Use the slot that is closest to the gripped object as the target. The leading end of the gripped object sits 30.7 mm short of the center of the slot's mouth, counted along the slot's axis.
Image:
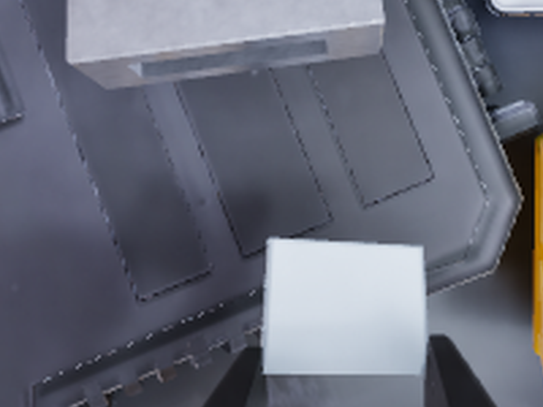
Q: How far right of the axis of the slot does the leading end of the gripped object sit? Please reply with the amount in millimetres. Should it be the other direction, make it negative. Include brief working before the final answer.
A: Leading end at (346, 243), slot at (231, 59)
Gap along the axis ≈ 30.7 mm
Pushed straight in, it lands at (325, 77)
Its miss has a component of 91.1 px right
Scale that way ≈ 5.67 px/mm
Offset = 91.1 / 5.67 = 16.1 mm
Answer: 16.1
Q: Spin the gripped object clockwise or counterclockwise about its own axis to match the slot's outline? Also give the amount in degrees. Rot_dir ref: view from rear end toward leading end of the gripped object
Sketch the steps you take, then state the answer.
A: Across its leading end, its midline runs from (268, 239) to (420, 247)
Matched to the slot, that would run from (268, 243) to (425, 243)
So it's rolled about 16° clockwise
Answer: 16 degrees counterclockwise
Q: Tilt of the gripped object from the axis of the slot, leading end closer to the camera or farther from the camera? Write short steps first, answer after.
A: If it were straight, the gripped object would be seen about 88° from end-on
It's seen about 80° from end-on
Its rear end leans 88 - 80 = 8° closer to the camera, so its leading end points farther from the camera
Answer: Farther
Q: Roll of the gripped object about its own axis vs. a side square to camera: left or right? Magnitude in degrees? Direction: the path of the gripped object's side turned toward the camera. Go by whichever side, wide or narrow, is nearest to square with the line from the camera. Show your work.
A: Across its leading end, its midline runs from (268, 239) to (420, 247)
Square to the camera, that would run from (268, 243) to (425, 244)
So it's rolled about 15° right
Answer: 15 degrees right
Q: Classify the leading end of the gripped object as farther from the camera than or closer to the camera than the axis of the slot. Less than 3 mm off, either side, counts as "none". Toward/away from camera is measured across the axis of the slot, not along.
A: Farther
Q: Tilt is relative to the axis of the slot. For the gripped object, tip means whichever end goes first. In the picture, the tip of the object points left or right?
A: right
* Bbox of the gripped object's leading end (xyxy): [267, 237, 423, 248]
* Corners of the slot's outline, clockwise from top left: (127, 65), (326, 39), (328, 53), (141, 77)
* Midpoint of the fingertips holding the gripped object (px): (345, 367)
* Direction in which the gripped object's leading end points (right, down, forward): [0.01, -0.90, 0.44]
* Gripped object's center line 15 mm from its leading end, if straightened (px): (358, 335)
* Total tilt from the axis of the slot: 12 degrees
